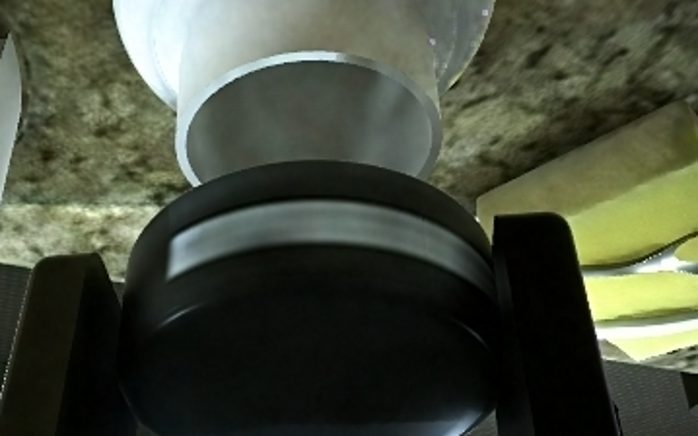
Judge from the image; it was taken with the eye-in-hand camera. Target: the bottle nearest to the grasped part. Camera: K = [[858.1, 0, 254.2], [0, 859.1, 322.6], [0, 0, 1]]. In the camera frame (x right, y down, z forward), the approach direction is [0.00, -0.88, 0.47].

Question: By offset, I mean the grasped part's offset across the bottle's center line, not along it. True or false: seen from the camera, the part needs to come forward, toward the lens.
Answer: True
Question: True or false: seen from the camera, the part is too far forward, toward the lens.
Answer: False
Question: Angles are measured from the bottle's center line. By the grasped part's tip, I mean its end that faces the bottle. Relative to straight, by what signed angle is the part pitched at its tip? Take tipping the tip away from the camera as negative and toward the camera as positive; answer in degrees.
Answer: -7°
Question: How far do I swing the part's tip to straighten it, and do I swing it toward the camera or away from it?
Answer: 7°, toward the camera
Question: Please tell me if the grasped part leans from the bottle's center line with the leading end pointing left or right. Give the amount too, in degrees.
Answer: 0°
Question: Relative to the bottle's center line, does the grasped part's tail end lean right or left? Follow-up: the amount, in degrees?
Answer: 0°
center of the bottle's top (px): (308, 150)
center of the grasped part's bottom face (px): (308, 288)
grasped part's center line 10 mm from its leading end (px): (310, 364)
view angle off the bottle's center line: 51°
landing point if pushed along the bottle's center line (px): (304, 159)
